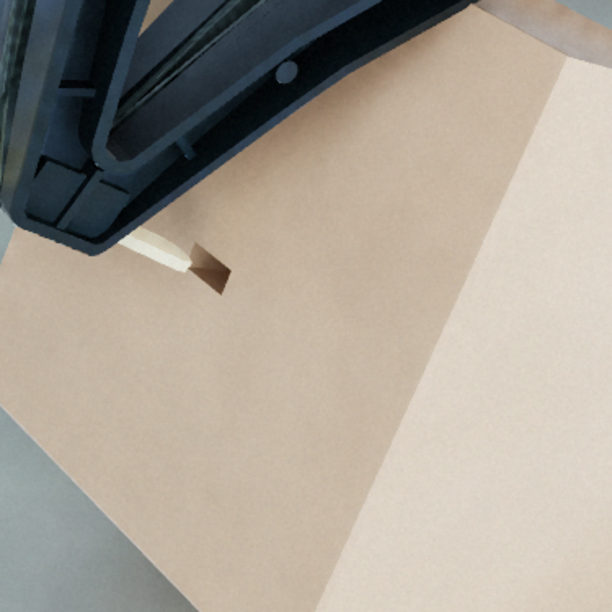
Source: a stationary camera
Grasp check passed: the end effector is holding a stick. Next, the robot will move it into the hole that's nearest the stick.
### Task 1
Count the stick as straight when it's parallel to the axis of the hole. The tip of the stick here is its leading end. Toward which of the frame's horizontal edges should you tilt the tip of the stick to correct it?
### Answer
Toward the top edge
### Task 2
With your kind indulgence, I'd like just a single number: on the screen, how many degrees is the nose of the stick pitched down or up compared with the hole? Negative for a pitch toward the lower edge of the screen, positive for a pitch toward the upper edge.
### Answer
-14°
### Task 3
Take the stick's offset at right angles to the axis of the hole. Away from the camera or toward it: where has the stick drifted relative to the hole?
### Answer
Toward it
